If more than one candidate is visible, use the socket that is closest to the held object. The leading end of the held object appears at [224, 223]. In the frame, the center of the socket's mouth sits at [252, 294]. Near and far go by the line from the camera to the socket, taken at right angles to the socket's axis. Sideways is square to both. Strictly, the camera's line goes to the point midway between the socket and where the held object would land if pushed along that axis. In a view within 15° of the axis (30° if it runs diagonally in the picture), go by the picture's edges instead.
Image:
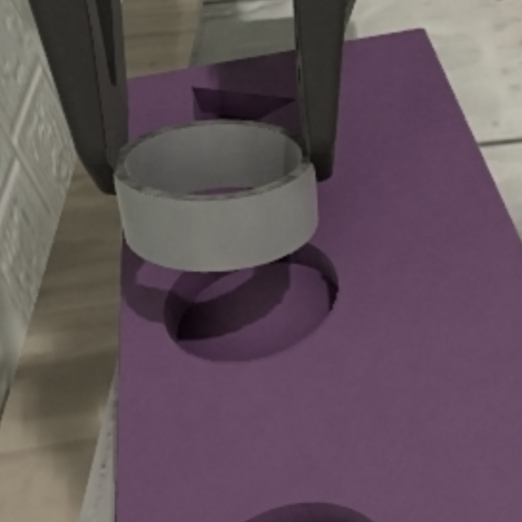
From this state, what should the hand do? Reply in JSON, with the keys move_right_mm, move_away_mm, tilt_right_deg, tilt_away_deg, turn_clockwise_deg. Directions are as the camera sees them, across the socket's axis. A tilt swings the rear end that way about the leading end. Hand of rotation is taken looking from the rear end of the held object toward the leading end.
{"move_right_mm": 0.1, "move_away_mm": 0.0, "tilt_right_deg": -11, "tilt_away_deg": -10, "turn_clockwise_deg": 0}
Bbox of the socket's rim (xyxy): [163, 236, 338, 361]
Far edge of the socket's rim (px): [232, 242]
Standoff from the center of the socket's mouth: 16.1 mm
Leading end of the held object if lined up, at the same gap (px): [225, 222]
